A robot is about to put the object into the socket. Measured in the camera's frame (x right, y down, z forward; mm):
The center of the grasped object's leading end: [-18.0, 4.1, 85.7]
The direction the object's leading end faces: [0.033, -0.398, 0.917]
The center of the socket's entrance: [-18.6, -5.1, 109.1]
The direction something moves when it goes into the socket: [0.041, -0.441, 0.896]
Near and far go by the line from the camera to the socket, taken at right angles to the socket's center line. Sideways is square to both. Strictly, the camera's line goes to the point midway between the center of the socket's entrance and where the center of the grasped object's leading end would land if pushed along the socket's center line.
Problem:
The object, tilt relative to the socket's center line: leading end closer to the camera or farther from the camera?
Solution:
farther

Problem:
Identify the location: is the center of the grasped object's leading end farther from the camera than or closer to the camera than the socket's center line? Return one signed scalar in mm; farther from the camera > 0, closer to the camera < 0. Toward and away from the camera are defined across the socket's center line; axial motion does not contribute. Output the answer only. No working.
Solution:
-2.7

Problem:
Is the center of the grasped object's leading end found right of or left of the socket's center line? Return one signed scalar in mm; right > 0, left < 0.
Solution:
0.5
